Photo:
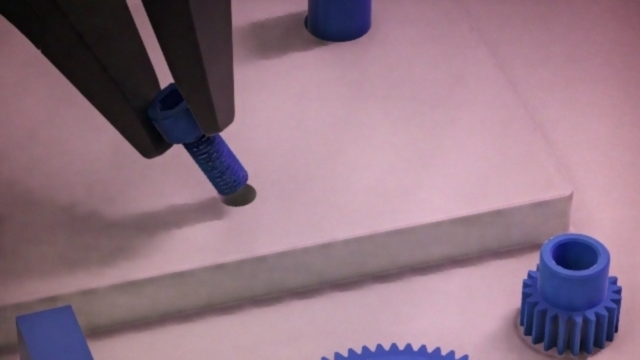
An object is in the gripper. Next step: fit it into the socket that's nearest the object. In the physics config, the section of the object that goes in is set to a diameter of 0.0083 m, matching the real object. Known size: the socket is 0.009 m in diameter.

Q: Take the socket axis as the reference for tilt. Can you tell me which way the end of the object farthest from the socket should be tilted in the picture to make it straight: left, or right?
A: Right
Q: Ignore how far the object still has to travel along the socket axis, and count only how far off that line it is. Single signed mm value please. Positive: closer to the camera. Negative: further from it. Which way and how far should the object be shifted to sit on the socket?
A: -3.3
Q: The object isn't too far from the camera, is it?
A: No, it isn't.
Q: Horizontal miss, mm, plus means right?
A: -0.7 mm
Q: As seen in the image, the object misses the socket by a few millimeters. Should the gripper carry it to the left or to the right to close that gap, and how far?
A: To the right, 0.7 mm
